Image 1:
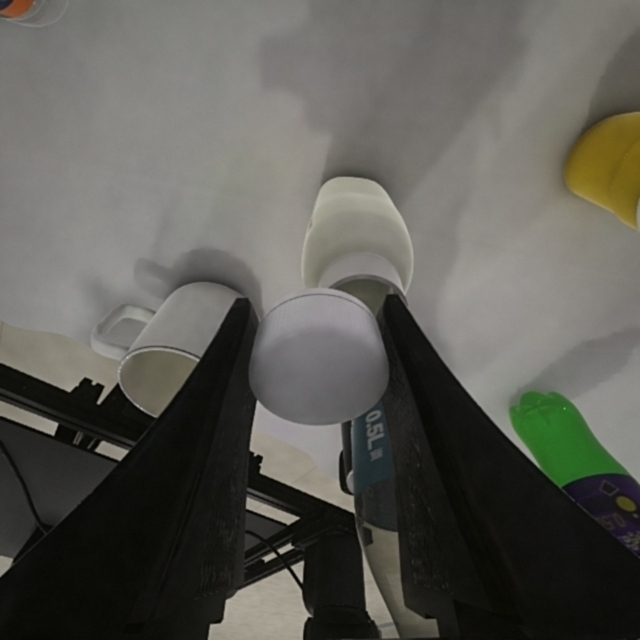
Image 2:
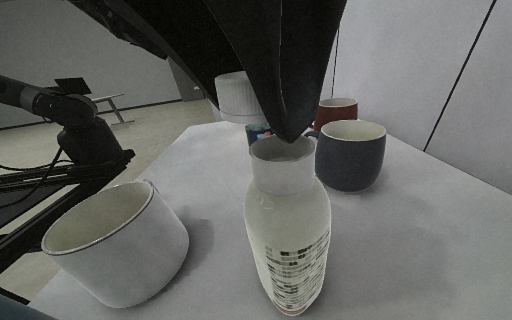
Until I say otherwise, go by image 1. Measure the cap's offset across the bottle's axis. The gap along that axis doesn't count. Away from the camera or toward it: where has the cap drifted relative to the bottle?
Toward it
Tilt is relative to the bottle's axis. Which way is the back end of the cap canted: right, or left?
It's canted right.
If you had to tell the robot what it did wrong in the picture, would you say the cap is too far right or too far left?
I'd say it's too far left.
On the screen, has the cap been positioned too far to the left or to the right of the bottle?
It has been positioned too far to the left.
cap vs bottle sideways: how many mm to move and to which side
14.7 mm, right
